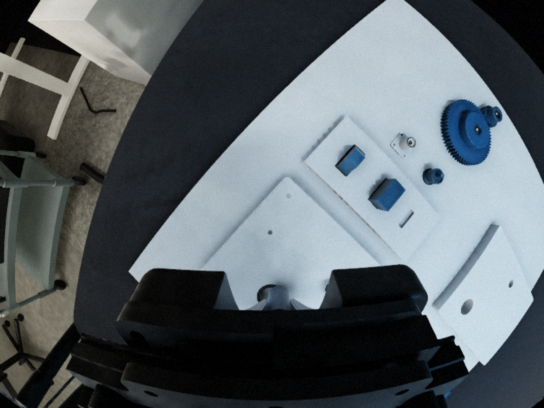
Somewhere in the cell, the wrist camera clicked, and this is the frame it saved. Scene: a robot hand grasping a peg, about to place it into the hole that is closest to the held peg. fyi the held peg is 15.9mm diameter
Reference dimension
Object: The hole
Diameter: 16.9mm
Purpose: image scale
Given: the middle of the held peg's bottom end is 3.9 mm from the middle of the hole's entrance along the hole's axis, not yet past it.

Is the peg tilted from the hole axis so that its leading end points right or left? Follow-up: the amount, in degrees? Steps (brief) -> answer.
Leading end at (278, 295)
30 mm back along its center line: (279, 309)
If it were straight, that would be at (278, 313)
The difference has a component of 0.0 px right
At about 1.54 px/mm, that's 0.0 / 1.54 = 0.0 mm
Its tail end leans asin(0.0 / 30) = 0° that way
So: 0°
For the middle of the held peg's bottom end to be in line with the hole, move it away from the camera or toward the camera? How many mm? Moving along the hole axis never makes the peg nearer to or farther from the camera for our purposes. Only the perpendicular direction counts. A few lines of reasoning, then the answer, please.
Leading end at (278, 295), hole at (270, 297)
Gap along the axis ≈ 3.9 mm
Pushed straight in, it lands at (278, 293)
Its miss has a component of 4.6 px toward the camera
Scale that way ≈ 1.14 px/mm
Offset = 4.6 / 1.14 = 4.0 mm
So: Away, 4.0 mm
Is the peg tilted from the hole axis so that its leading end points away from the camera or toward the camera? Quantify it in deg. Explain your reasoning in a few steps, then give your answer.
Leading end at (278, 295)
30 mm back along its center line: (279, 309)
If it were straight, that would be at (278, 313)
The difference has a component of 4.0 px toward the camera
At about 1.32 px/mm, that's 4.0 / 1.32 = 3.0 mm
Its tail end leans asin(3.0 / 30) = 6° that way, so its leading end points away from the camera
So: Away, 6°
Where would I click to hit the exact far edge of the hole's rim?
(270, 306)
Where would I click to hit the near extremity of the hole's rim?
(271, 287)
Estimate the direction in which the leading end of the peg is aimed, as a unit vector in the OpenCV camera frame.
[0.02, 0.04, 1.00]
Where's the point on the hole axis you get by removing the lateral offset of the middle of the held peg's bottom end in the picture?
(270, 299)
